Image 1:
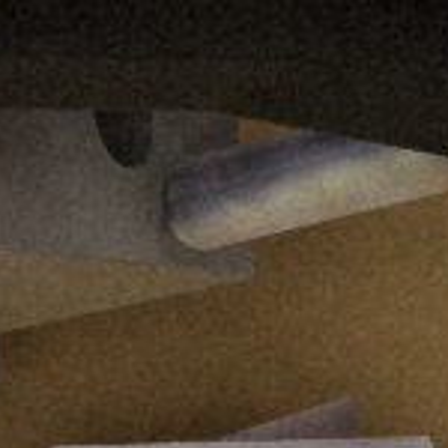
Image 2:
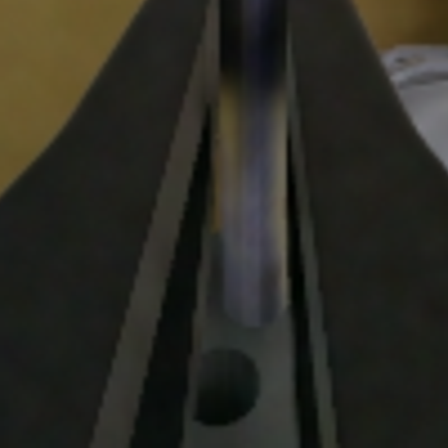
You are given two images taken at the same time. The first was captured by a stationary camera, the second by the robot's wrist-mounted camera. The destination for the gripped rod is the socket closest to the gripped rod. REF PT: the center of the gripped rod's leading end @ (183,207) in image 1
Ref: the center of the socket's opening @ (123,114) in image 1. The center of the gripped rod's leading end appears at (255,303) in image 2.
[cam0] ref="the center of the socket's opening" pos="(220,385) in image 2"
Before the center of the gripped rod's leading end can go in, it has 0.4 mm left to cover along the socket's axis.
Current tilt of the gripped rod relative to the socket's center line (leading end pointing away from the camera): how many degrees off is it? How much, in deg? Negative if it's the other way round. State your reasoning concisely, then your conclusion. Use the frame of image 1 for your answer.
If it were straight, the gripped rod would be seen about 61° from end-on
It's seen about 61° from end-on
Its rear end leans 61 - 61 = 0°
So: 0

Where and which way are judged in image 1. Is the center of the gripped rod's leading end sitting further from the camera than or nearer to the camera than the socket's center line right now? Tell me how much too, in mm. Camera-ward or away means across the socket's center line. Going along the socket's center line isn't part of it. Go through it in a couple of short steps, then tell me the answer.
Image 1: leading end at (183,207), socket at (123,114)
Image 2: leading end at (255,303), socket at (220,385)
Let g be the gap along the axis, d the offset away from image 1's camera, and s the offset downward in image 1
s ≈ 8.0 mm
In image 1 it looks 2.7 mm out along the axis: 0.86 g + 0.51 d - 0.02 s = 2.7
In image 2 it looks 3.8 mm across the axis (right is positive): -0.56 d + 0.83 s = 3.8
Solving: g = 0.3 mm, d = 5.1 mm
So: Further, 5.1 mm

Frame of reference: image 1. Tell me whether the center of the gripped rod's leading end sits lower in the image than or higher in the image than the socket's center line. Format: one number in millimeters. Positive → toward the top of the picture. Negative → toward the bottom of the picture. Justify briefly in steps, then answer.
Leading end at (183,207), socket at (123,114)
Gap along the axis ≈ 0.4 mm
Pushed straight in, it lands at (179,208)
Its miss has a component of 105.5 px toward the bottom of the picture
Scale that way ≈ 13.23 px/mm
Offset = 105.5 / 13.23 = 8.0 mm
So: -8.0
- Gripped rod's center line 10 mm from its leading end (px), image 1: (300,176)
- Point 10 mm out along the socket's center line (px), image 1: (240,80)
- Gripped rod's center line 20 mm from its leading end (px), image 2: (255,160)
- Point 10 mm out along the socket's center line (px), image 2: (220,314)
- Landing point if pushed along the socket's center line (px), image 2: (255,306)

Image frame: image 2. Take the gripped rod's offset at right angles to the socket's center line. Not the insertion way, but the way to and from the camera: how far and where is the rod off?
8.6 mm too far from the camera

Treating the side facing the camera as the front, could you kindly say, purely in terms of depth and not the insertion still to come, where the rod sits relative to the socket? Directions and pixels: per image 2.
Behind it
